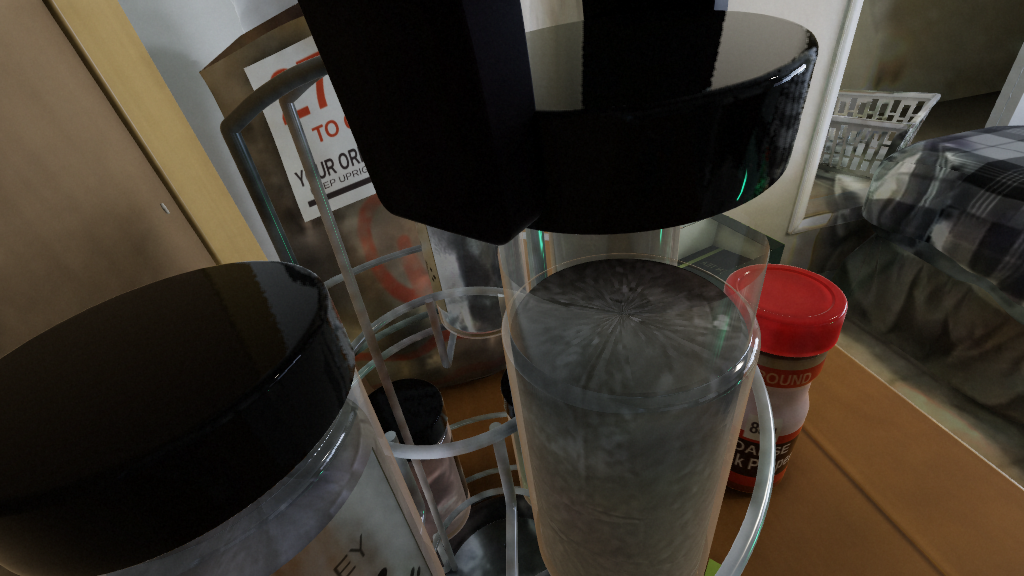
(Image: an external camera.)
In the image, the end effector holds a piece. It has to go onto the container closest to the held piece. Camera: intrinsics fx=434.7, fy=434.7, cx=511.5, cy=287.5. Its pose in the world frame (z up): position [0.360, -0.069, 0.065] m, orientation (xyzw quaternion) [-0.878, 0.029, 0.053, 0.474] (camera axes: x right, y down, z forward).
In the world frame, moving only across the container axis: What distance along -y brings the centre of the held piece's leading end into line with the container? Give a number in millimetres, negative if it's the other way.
0.8

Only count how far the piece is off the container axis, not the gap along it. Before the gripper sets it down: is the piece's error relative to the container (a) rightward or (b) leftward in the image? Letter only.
b

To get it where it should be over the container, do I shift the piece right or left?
right

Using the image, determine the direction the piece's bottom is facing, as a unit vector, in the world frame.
[0.02, 0.11, -0.99]

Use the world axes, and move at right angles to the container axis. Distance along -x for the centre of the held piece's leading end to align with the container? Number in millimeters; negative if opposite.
-2.6

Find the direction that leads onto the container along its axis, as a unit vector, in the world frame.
[0.00, 0.00, -1.00]

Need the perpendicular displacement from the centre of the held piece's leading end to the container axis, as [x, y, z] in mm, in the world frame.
[2.6, -0.8, 0.0]

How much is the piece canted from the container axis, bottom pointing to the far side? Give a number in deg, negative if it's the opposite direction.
7

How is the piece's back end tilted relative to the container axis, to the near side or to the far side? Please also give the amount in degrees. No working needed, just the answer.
7° to the near side

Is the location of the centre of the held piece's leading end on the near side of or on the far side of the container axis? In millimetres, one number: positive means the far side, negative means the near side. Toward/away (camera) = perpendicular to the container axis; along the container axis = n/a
0.2
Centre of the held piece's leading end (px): (606, 147)
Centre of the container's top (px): (622, 310)
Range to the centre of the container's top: 7.8 cm
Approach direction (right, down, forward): [0.12, 0.83, 0.55]
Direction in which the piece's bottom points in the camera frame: [0.14, 0.76, 0.63]
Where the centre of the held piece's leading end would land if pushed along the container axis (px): (606, 309)
